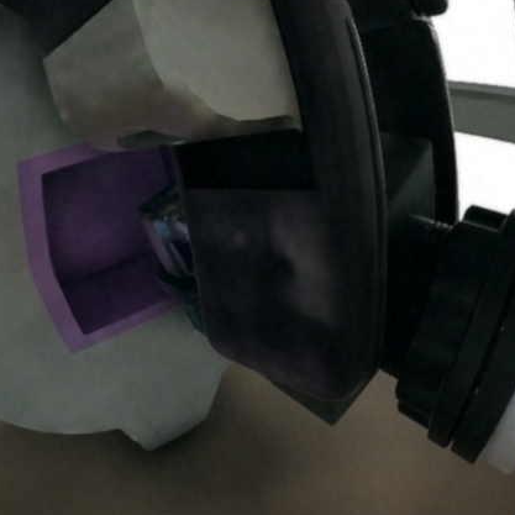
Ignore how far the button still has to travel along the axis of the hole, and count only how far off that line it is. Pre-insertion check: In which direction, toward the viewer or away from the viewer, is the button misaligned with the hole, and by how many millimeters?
Away from the viewer, 14 mm
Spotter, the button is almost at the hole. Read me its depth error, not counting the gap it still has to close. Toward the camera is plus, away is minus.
-14 mm
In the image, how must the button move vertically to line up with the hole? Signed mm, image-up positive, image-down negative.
-6 mm
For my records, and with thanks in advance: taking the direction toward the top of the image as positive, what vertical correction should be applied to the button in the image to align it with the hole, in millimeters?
-6 mm
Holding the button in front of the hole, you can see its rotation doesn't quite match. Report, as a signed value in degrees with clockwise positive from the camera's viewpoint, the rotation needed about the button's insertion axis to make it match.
+17 degrees
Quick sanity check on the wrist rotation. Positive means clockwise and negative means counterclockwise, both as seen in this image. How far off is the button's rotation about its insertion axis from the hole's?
-17°
